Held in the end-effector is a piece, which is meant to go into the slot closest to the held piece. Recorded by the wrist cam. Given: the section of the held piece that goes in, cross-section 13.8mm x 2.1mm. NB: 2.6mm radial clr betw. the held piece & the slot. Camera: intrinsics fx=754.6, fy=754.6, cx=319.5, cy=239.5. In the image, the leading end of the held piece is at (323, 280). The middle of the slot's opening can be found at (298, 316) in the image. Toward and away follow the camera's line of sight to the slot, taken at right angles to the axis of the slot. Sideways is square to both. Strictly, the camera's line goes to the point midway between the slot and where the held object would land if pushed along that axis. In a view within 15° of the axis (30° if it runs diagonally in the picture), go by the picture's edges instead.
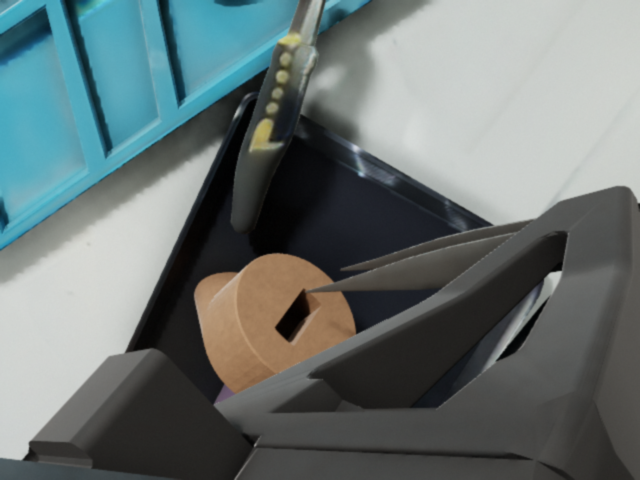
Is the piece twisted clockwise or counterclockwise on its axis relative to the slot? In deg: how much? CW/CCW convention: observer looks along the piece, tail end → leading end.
clockwise, 14.8°
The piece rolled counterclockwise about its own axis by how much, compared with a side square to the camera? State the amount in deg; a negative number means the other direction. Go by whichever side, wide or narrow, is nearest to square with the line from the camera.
18.8
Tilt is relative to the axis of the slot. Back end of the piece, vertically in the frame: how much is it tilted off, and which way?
16.6°, down
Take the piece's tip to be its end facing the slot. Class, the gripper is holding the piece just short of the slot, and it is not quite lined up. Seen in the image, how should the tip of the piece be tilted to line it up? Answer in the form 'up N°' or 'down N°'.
down 16.6°
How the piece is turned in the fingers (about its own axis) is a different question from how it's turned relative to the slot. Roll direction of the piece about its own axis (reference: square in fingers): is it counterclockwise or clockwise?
clockwise
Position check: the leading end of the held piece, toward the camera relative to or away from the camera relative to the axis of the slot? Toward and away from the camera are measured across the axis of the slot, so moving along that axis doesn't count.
away
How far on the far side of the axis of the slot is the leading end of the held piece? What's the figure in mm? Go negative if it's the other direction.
4.3
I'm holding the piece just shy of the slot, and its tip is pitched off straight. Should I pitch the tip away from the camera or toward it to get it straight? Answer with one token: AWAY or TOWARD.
TOWARD
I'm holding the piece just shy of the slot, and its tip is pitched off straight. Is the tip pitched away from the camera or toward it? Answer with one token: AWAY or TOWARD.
AWAY
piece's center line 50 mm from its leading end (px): (454, 259)
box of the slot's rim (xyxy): [273, 287, 322, 346]
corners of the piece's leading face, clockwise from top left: (304, 291), (340, 268), (341, 271), (305, 293)
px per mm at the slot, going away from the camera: 2.6
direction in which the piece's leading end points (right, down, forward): [-0.57, 0.14, 0.81]
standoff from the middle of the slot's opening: 11.6 mm
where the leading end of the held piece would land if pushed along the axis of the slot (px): (300, 299)
